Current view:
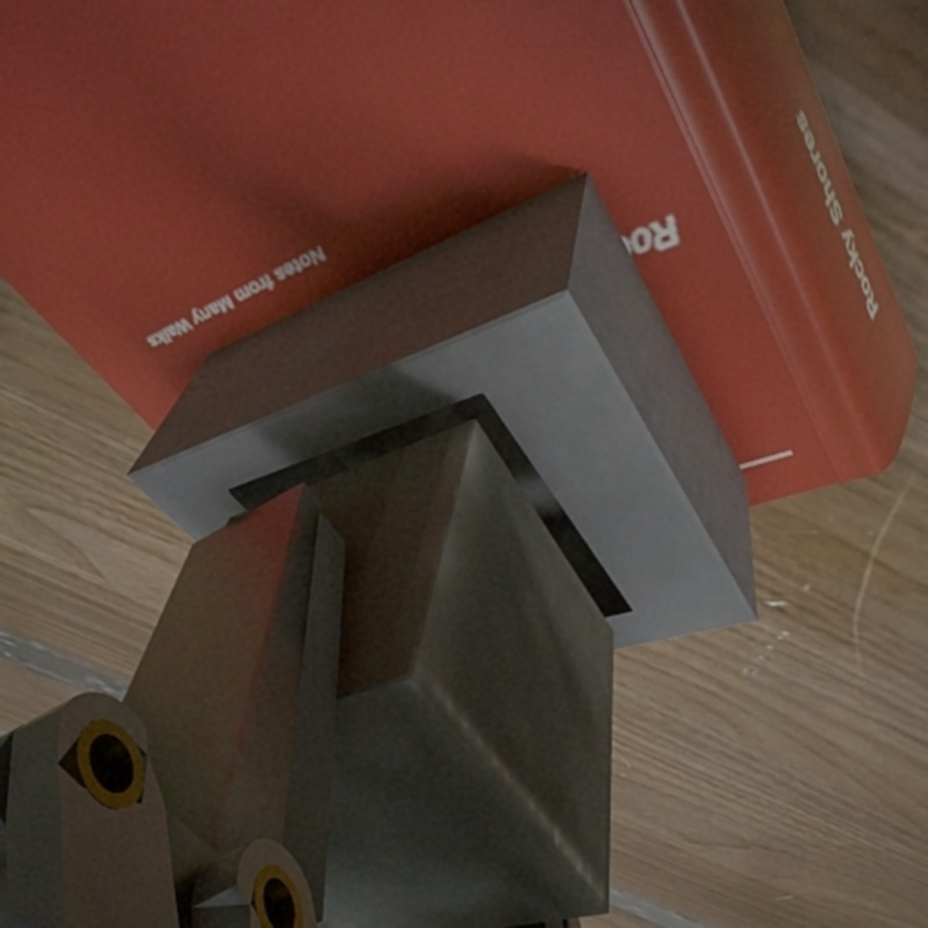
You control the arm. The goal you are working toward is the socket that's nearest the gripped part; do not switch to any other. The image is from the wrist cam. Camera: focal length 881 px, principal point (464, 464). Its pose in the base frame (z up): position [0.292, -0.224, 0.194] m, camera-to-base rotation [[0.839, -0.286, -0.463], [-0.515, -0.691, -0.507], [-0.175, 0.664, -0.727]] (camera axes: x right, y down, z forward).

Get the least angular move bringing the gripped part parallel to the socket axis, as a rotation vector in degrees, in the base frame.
[4, -4, 0]
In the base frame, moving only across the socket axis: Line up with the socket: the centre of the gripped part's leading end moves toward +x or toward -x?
-x
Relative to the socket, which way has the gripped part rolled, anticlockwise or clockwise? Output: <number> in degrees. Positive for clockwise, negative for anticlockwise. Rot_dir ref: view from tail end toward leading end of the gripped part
0.3
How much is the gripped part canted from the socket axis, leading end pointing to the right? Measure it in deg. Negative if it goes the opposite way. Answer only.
-0.3
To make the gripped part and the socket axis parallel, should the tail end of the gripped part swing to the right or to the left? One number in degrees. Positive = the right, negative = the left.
-0.3
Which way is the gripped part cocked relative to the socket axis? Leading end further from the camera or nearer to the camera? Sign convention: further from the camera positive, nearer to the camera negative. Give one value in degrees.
5.8
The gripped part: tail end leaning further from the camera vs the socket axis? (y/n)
No
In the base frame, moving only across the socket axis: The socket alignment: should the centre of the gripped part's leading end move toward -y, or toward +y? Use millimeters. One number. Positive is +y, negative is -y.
-1.2
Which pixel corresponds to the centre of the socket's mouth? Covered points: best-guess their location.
(431, 551)
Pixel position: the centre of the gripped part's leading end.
(423, 575)
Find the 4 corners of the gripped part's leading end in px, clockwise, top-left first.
(228, 517), (474, 417), (614, 632), (384, 695)
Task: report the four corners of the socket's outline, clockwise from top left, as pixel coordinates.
(226, 489), (482, 392), (633, 611), (395, 664)
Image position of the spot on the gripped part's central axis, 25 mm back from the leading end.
(395, 678)
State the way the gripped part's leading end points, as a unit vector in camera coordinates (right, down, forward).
[0.15, -0.59, 0.79]
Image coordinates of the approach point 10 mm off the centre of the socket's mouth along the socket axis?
(421, 590)
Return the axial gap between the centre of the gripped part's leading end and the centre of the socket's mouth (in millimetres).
7.5
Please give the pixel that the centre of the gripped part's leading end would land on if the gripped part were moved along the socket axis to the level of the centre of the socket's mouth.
(431, 546)
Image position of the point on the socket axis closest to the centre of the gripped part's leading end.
(423, 580)
